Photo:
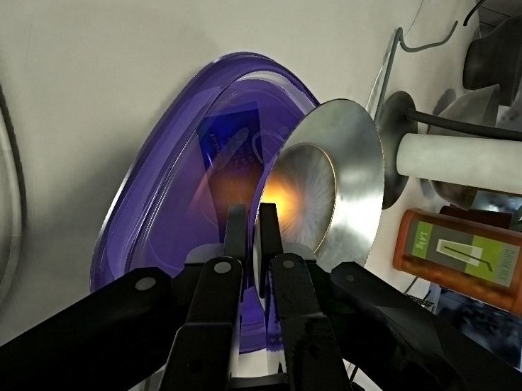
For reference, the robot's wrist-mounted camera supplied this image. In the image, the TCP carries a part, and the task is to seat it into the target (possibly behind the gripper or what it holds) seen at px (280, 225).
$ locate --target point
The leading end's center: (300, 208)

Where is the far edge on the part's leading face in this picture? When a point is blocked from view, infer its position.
(331, 220)
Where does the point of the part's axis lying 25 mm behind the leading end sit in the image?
(333, 217)
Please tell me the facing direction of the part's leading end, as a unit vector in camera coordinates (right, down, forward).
[-0.78, -0.18, 0.60]
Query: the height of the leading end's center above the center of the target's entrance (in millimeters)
2.8 mm
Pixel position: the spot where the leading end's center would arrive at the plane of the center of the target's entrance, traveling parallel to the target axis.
(297, 207)
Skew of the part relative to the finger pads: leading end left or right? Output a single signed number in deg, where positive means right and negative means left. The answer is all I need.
-40
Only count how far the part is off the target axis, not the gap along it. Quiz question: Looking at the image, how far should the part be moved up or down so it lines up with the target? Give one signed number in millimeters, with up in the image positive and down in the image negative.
-14.4 mm
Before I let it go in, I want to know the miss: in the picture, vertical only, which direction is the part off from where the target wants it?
Up
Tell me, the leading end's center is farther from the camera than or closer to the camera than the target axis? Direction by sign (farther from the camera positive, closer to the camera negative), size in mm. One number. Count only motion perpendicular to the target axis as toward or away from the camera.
+10.3
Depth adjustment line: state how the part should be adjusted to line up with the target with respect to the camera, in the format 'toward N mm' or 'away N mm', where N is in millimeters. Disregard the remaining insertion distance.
toward 10.3 mm
